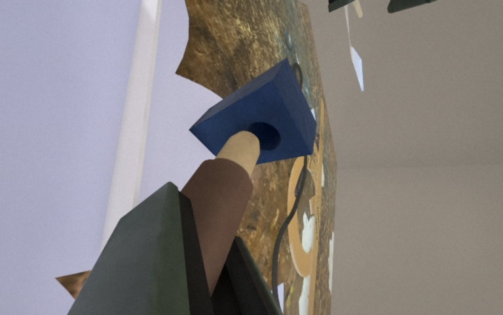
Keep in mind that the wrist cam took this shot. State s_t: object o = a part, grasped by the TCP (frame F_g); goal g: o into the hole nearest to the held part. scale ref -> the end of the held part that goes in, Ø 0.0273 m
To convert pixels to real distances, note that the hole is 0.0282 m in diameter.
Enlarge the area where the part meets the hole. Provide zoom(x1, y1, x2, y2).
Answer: zoom(150, 70, 340, 260)
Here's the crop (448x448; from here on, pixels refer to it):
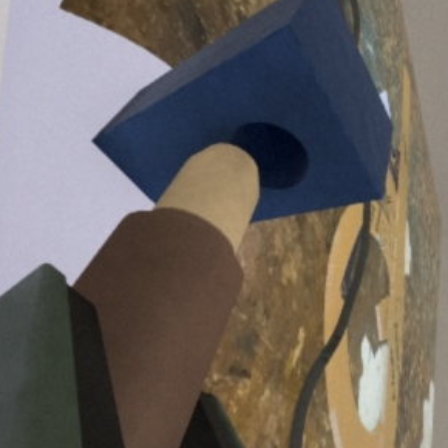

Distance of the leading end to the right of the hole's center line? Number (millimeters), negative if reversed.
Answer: -9

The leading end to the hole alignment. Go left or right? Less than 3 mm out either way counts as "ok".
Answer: right

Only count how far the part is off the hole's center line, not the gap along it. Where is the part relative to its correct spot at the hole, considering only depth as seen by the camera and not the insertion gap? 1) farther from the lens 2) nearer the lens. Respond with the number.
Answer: 2

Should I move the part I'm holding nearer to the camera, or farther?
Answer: I should move it farther.

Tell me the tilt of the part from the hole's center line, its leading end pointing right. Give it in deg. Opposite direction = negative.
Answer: 0

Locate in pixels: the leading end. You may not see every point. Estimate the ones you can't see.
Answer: [231, 164]

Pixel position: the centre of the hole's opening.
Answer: [266, 158]

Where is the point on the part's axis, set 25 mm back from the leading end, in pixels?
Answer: [197, 226]

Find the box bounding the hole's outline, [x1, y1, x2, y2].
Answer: [226, 121, 309, 189]

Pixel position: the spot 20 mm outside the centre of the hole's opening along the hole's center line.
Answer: [246, 201]

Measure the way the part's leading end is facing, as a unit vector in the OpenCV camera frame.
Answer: [0.35, -0.73, 0.59]

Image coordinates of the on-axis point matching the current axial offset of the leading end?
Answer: [256, 180]

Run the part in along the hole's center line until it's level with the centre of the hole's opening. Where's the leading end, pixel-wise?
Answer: [243, 143]

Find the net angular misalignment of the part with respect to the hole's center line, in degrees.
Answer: 1
